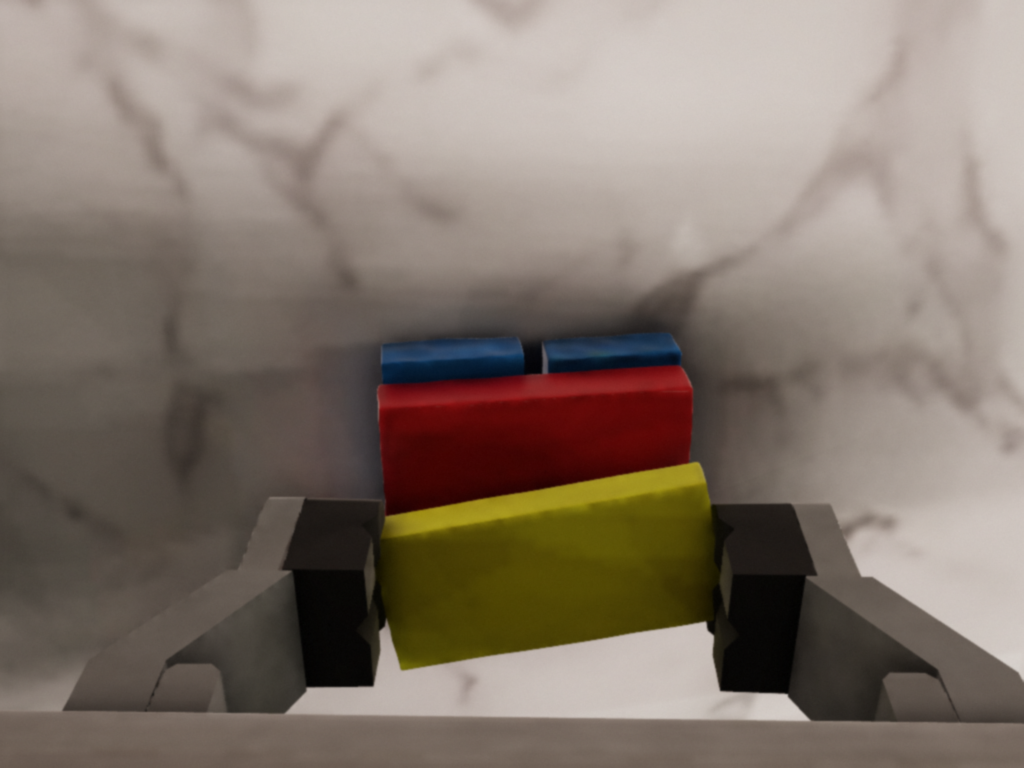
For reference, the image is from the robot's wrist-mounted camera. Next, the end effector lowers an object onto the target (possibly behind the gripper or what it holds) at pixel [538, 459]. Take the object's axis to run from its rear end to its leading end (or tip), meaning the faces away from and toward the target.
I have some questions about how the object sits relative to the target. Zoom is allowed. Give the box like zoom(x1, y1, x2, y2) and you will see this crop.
zoom(280, 238, 810, 768)
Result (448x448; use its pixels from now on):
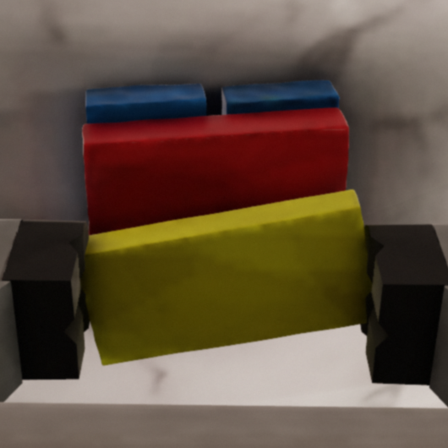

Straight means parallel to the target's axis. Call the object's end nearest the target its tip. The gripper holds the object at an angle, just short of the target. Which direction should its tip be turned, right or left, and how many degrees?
Left, 6 degrees

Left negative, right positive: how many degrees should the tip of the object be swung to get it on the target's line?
-6°

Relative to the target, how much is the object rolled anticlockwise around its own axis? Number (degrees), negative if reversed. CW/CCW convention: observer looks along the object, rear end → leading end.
+10

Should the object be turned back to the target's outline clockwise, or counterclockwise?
clockwise

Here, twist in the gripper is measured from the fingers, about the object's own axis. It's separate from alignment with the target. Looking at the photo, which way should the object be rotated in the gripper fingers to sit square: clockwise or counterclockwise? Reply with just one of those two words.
clockwise

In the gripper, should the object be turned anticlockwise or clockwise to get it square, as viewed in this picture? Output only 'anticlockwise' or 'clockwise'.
clockwise

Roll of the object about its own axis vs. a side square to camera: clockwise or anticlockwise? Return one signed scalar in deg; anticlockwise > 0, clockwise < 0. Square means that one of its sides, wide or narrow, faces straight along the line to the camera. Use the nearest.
+10

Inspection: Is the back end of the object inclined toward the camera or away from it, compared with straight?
The back end is inclined 10° toward the camera.

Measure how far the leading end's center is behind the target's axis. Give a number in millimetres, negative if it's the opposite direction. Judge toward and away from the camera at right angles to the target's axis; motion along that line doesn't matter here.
+7.2

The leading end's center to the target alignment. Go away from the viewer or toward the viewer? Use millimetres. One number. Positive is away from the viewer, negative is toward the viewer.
-7.2

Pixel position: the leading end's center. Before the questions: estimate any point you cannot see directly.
[226, 267]

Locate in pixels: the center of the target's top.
[218, 187]

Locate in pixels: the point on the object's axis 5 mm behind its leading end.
[226, 283]

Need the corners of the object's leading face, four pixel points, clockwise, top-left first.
[78, 236], [355, 188], [372, 298], [106, 342]

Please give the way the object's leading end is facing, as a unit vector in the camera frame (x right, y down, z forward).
[0.02, -0.33, 0.94]

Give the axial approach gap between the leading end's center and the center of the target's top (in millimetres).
12.0

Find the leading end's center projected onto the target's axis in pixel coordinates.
[228, 228]

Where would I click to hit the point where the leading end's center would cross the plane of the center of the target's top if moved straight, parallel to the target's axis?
[216, 225]
